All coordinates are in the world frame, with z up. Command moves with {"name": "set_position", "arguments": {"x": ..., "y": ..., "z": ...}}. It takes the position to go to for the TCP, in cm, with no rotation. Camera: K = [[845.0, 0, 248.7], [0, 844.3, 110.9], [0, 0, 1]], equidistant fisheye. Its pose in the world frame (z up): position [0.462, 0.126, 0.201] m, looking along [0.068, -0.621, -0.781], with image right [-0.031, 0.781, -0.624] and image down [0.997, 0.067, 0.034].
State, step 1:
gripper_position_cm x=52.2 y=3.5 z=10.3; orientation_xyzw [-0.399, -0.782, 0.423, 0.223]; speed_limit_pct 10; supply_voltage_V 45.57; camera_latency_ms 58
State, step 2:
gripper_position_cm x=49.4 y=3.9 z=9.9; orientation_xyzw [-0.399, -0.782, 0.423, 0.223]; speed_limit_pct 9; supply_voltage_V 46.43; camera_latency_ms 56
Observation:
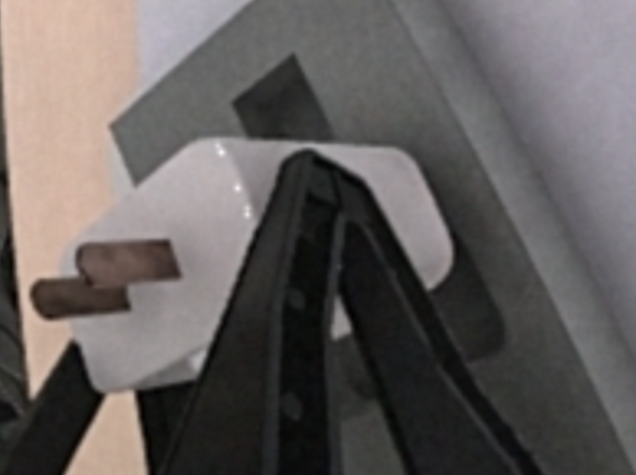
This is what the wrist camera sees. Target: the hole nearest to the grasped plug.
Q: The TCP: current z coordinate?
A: 9.9

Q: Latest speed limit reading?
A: 9%

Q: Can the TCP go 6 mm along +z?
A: {"name": "set_position", "arguments": {"x": 49.4, "y": 3.9, "z": 10.5}}

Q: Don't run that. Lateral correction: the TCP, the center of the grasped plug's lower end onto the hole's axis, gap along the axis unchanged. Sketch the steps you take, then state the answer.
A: Now at x=49.4 y=3.9 z=9.9
Move by x=1.5 y=0.7 z=0.0
x: 49.4 + 1.5 = 50.9
y: 3.9 + 0.7 = 4.6
z: 9.9 + 0.0 = 9.9
So: {"name": "set_position", "arguments": {"x": 50.9, "y": 4.6, "z": 9.9}}
